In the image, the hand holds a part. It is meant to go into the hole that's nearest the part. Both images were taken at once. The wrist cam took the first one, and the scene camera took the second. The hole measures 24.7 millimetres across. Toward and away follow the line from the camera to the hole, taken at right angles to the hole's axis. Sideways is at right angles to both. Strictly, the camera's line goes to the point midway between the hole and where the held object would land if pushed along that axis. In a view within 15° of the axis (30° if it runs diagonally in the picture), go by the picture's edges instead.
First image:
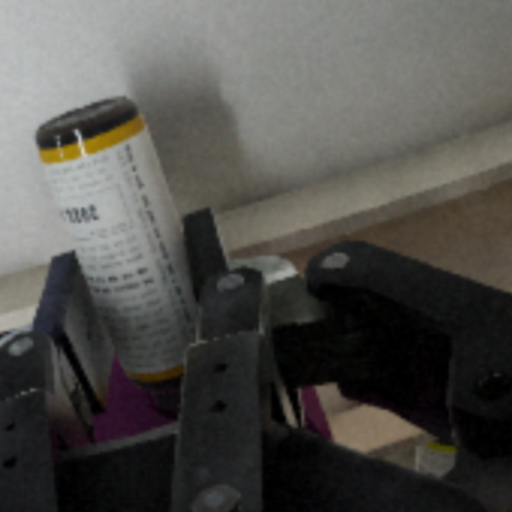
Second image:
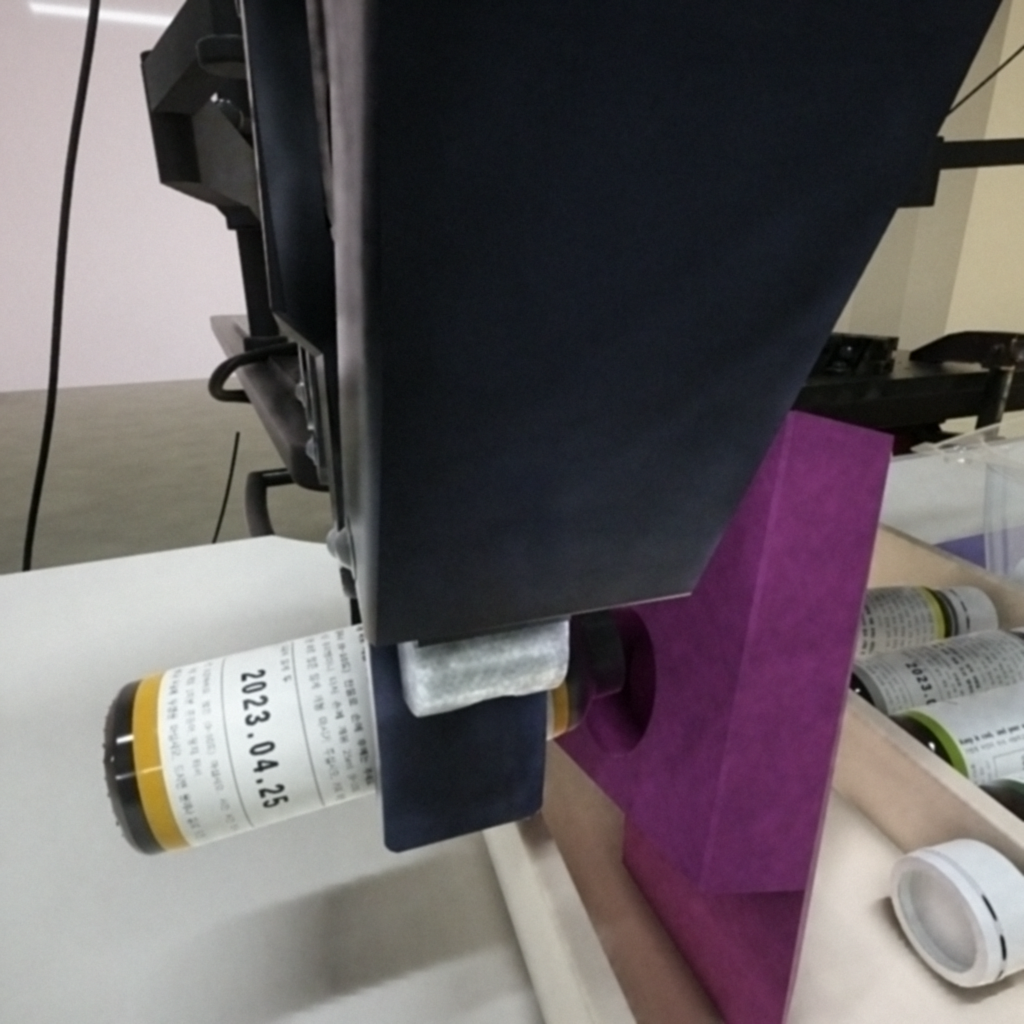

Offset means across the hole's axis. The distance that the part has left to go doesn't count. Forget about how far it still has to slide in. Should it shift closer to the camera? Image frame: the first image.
No
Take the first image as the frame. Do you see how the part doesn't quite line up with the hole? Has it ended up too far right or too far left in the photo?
It's ended up too far left.
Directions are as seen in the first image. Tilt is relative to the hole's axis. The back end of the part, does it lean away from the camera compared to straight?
Yes
